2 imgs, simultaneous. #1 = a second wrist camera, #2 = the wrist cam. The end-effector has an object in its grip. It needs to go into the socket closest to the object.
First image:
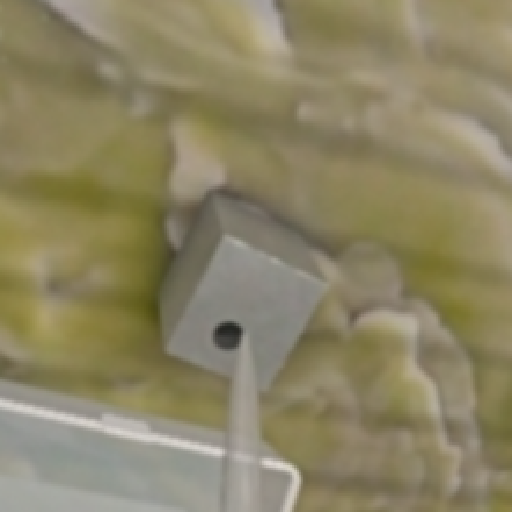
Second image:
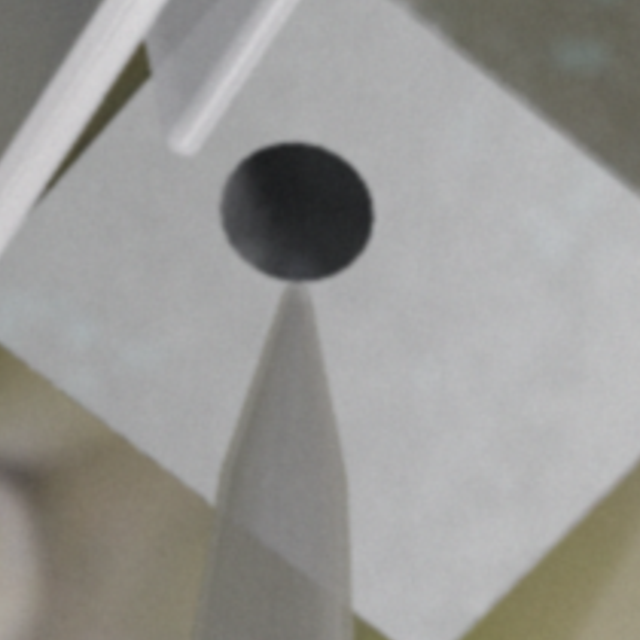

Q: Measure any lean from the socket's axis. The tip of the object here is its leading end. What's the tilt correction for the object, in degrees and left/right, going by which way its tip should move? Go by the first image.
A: 7° left
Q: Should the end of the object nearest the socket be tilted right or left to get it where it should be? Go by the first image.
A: left
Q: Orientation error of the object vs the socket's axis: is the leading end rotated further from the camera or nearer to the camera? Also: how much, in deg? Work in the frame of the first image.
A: 5 deg further
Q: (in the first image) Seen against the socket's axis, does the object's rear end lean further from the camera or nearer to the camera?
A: nearer
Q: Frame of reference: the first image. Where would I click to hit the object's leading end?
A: [245, 333]
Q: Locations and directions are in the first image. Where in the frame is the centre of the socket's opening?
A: [228, 336]
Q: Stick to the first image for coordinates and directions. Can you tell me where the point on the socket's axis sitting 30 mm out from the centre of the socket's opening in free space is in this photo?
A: [238, 375]
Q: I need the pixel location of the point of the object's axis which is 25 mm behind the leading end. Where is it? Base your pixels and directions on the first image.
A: [244, 362]
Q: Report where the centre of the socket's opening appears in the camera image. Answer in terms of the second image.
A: [296, 212]
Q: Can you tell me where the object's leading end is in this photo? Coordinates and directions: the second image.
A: [296, 293]
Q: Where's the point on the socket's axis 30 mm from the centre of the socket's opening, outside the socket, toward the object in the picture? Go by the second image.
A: [251, 410]
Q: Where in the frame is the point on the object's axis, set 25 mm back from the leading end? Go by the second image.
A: [287, 421]
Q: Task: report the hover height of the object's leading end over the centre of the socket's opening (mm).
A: 1.3
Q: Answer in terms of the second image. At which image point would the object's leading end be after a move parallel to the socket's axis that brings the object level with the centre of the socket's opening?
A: [298, 285]
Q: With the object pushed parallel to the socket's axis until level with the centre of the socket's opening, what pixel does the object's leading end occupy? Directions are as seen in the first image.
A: [244, 332]
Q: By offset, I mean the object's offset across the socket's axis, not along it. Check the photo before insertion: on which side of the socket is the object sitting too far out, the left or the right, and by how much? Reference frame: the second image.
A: The right, 1.3 mm
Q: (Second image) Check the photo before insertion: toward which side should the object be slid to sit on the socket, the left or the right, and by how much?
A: The left, 1.3 mm
